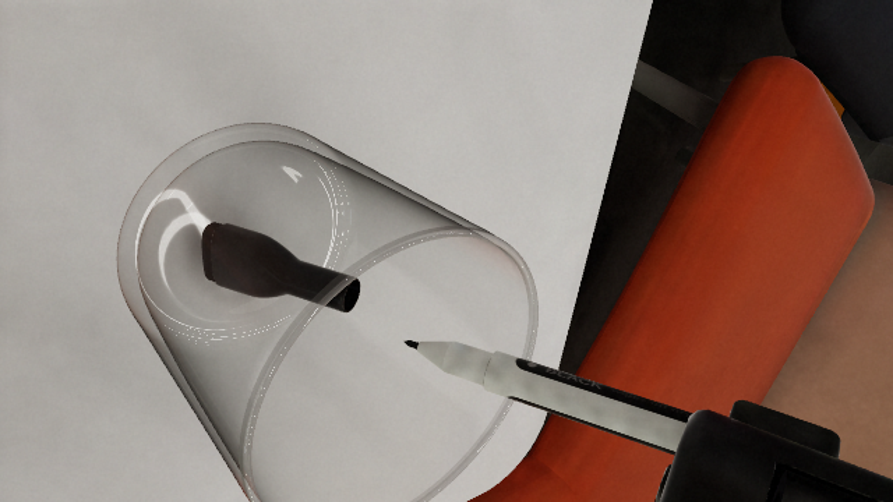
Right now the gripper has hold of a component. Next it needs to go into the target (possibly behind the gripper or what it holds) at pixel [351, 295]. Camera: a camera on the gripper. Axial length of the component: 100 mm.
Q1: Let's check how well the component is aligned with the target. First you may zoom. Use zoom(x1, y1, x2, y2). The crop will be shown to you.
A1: zoom(280, 210, 470, 400)
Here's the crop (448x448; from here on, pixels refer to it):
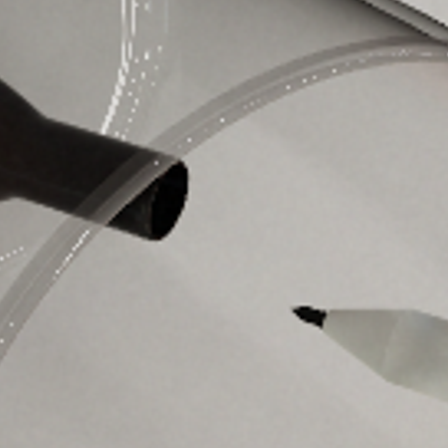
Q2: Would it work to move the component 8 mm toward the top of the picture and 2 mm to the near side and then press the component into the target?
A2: No. Swing the component's tail end 4 degrees to the far side, pivoting on its leading end. Then make that move, and guide it straight in.
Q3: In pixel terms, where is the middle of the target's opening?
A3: (168, 200)
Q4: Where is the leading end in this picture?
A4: (289, 308)
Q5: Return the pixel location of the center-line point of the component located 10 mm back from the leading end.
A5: (367, 334)
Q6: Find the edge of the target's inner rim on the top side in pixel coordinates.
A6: (180, 164)
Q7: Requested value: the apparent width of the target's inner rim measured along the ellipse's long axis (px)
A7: 75
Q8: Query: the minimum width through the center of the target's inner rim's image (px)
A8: 30
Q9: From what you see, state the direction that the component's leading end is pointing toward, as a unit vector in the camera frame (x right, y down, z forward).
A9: [-0.90, -0.24, 0.35]
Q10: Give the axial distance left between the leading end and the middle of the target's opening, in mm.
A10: 17
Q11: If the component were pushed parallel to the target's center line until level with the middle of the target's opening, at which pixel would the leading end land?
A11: (155, 265)
